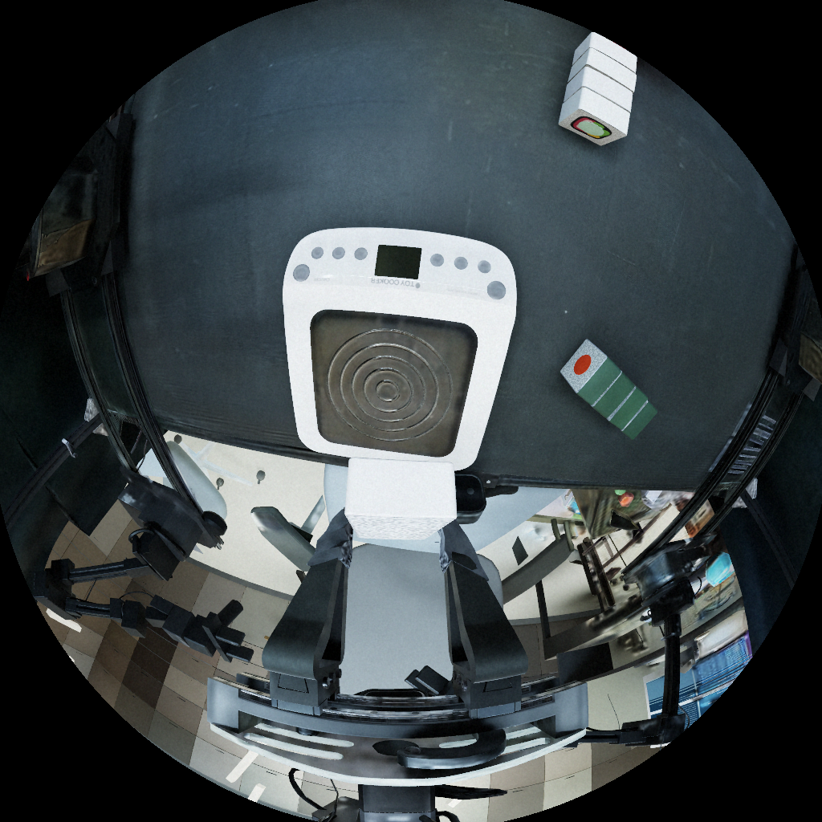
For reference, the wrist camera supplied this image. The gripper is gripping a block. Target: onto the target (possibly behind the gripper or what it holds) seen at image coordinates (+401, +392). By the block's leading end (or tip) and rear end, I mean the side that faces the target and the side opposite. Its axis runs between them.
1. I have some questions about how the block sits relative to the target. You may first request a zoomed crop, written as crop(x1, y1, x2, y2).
crop(190, 160, 590, 560)
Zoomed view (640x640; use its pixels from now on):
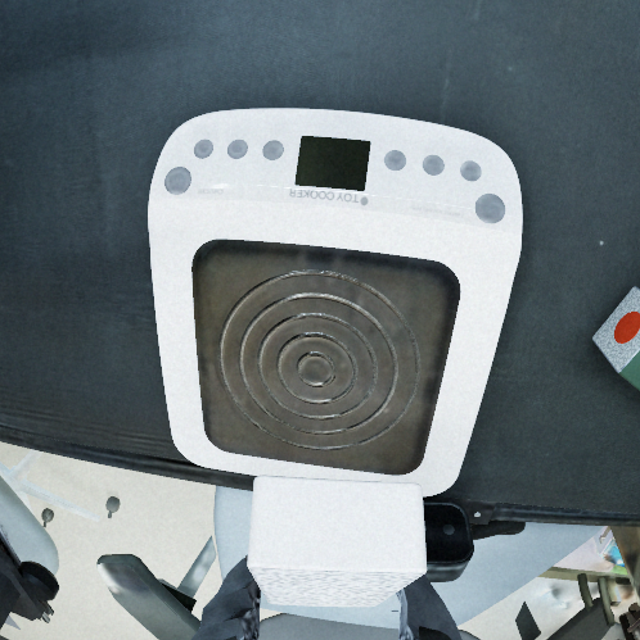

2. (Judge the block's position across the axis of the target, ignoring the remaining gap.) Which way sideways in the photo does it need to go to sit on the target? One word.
left

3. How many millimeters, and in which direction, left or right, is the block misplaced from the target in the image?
6.9 mm, right

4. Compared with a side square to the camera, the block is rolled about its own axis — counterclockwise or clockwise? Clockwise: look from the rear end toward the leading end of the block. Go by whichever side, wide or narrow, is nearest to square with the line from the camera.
Clockwise

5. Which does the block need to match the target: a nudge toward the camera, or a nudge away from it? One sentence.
It needs a nudge away from the camera.

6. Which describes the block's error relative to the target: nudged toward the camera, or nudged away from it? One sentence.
It's nudged toward the camera.

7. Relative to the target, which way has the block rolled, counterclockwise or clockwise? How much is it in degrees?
Clockwise, 1.9°

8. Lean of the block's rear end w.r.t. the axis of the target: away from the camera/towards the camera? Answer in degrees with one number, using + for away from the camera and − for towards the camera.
24.6

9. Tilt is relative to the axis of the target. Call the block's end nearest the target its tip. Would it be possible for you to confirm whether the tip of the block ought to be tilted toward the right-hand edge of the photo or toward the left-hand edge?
It ought to be tilted toward the right-hand edge.

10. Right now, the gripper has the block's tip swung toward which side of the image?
Left
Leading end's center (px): (329, 521)
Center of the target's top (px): (337, 371)
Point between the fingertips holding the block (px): (327, 553)
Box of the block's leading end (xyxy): [253, 470, 424, 550]
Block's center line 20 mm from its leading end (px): (328, 589)
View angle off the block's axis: 73.6°
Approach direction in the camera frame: [0.08, -0.55, 0.83]
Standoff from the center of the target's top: 89.7 mm
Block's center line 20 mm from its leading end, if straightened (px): (320, 577)
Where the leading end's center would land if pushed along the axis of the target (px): (354, 368)
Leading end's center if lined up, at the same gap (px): (304, 523)
